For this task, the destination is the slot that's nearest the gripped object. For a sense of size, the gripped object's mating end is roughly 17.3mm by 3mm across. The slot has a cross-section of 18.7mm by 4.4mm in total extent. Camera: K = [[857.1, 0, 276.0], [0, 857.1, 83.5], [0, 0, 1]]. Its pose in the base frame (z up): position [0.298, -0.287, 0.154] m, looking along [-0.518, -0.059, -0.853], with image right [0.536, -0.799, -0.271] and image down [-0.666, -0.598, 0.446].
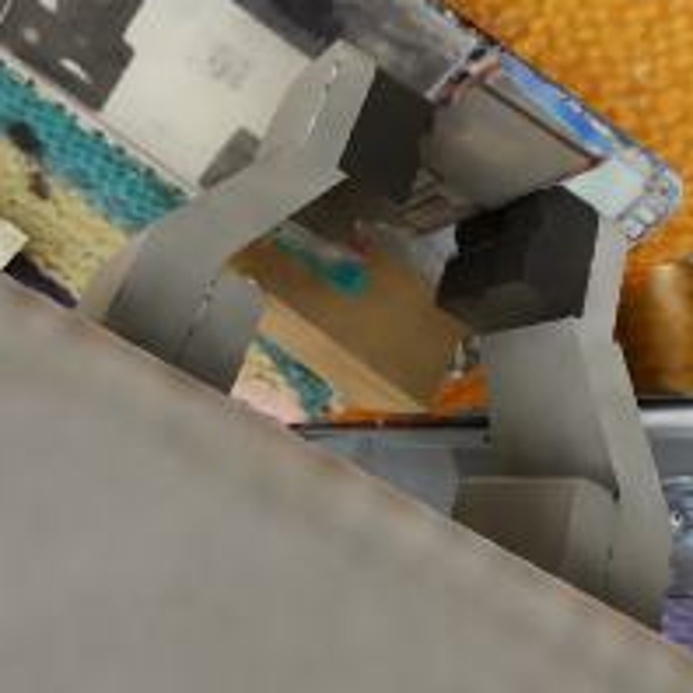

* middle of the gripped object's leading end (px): (297, 239)
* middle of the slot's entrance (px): (313, 250)
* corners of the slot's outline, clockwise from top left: (278, 210), (359, 271), (348, 291), (265, 229)
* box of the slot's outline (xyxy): [265, 210, 359, 291]
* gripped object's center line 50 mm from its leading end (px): (477, 153)
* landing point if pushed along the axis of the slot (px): (289, 243)
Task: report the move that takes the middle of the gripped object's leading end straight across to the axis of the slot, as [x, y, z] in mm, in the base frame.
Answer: [0.8, -4.4, -1.3]
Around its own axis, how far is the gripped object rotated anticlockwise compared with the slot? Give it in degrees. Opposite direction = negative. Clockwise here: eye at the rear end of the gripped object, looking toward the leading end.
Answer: 7
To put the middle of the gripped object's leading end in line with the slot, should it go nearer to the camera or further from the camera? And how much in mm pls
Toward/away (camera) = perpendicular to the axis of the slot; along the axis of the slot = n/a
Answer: further, 3.6 mm
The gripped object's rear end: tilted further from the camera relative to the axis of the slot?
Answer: yes
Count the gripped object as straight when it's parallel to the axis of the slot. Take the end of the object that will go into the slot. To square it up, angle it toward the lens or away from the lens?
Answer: Away from the lens
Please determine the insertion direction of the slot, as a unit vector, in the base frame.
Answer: [-0.84, 0.00, -0.54]
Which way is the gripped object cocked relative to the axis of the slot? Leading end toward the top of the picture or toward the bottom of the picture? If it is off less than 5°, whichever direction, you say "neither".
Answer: neither
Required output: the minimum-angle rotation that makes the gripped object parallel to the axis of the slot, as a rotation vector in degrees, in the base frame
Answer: [-3, -8, 4]
